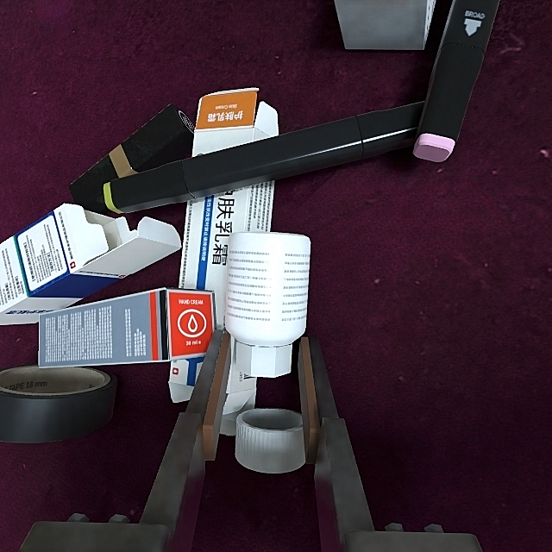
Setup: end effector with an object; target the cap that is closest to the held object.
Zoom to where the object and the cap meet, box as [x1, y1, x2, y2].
[130, 190, 420, 480]
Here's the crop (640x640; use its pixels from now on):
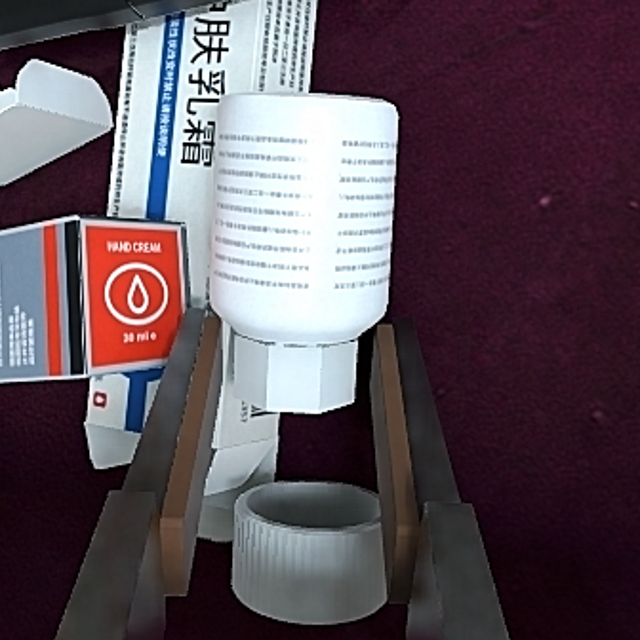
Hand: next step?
Swing the object's tail end 7° farther from the camera, pivoting on its leading end. Shift the object 5 mm right and 2 mm closer to the camera. Then slide it straight in.
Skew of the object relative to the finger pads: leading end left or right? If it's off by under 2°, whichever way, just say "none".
none
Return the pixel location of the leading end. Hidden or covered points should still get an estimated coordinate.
(294, 391)
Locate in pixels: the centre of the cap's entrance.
(315, 503)
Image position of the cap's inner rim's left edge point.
(245, 500)
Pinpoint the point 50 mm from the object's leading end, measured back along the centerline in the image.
(307, 126)
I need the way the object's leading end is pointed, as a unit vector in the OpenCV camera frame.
[-0.05, 1.00, 0.07]
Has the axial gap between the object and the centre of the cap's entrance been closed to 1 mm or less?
No
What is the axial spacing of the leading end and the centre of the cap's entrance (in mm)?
20 mm
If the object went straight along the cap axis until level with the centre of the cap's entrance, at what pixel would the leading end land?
(288, 498)
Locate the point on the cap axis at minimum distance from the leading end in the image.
(320, 395)
